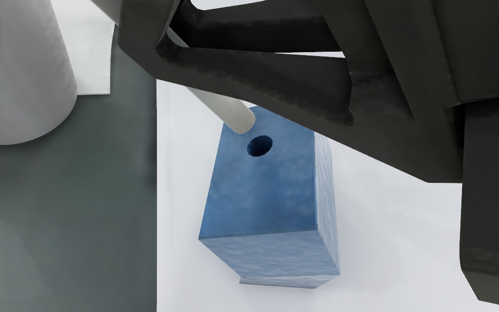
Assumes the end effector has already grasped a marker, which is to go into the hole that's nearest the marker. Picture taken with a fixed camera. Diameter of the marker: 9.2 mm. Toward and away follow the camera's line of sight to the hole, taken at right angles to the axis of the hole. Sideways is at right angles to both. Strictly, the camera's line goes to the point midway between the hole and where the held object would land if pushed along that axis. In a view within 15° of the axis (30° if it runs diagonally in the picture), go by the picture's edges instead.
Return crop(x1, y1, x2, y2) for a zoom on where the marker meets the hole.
crop(160, 50, 280, 170)
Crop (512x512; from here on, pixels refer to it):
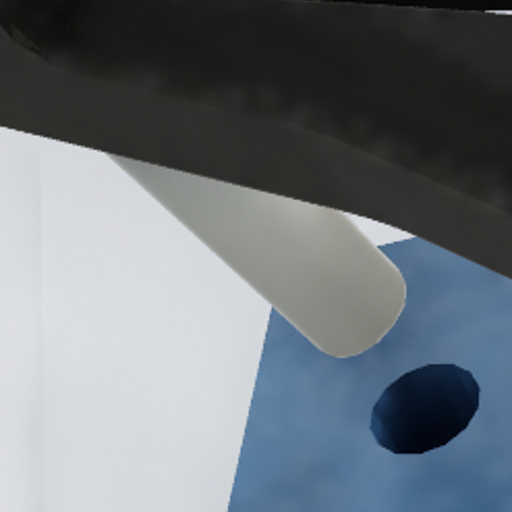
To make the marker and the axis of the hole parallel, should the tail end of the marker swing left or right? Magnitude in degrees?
Right, 14 deg
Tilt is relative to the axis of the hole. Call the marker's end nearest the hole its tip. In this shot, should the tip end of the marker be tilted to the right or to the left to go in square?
It should be tilted to the left.
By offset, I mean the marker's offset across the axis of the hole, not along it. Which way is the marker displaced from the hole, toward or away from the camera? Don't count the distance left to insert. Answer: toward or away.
away
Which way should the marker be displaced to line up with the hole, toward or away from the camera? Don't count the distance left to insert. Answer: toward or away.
toward
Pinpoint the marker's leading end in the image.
(365, 316)
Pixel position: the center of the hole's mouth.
(424, 408)
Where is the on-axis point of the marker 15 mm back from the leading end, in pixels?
(246, 200)
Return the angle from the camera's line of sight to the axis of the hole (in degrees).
47 deg
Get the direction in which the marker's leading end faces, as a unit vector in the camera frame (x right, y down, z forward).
[0.59, 0.52, 0.62]
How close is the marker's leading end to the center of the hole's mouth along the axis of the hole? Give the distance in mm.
9.8 mm
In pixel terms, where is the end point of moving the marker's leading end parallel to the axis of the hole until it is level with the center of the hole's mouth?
(409, 392)
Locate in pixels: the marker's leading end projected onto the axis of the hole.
(381, 331)
